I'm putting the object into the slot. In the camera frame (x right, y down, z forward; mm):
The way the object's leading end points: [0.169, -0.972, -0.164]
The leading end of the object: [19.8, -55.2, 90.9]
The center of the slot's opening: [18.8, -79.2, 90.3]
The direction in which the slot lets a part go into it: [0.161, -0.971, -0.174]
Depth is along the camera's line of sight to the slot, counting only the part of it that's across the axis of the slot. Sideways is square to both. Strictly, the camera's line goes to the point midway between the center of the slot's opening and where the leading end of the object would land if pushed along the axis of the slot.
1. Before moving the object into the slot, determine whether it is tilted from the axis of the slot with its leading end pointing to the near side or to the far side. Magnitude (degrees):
0.6° to the far side
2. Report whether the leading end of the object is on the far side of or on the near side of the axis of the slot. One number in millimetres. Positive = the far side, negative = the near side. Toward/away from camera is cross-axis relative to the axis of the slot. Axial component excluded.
-3
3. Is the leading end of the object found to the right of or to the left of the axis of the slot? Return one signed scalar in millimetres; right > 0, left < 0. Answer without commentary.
5
